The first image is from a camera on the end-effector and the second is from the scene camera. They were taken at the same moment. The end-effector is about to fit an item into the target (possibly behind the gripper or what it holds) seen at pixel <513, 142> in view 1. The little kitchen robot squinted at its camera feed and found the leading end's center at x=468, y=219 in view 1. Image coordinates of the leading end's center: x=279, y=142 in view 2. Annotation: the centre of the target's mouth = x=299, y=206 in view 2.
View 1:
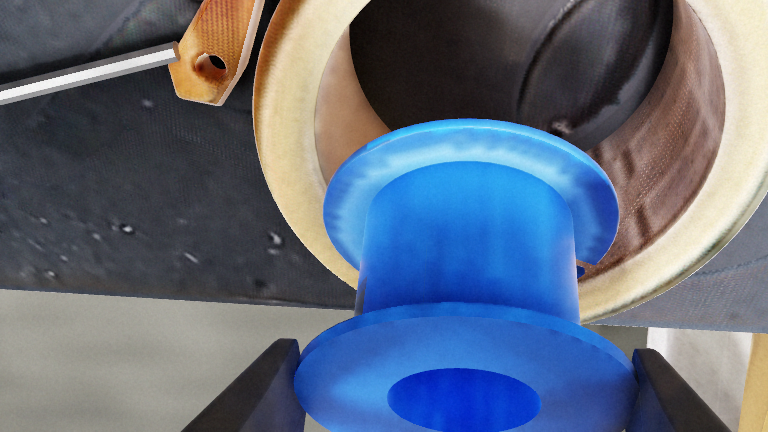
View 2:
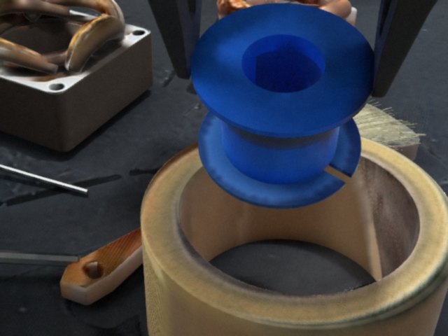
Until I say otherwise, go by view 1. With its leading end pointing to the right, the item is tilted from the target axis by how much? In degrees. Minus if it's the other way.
+1
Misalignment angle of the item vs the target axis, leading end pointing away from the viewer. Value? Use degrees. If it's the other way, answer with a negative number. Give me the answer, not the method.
-17
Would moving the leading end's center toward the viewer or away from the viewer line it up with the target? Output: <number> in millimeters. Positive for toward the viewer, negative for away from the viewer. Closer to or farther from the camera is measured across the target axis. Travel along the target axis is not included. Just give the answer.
+0.6
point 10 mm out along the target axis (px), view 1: x=515, y=169
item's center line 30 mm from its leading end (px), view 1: x=465, y=378
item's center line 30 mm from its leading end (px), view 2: x=283, y=73
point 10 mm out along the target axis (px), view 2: x=302, y=182
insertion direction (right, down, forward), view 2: [-0.02, 0.81, 0.59]
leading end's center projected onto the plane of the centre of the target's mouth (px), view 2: x=273, y=204
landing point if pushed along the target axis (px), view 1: x=470, y=146
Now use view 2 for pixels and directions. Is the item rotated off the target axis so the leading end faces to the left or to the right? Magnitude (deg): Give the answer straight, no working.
0°
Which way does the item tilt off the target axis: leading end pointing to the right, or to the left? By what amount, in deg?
0°
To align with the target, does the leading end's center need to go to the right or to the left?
right
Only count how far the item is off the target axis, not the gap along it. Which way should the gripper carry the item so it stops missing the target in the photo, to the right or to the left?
It should carry it to the right.
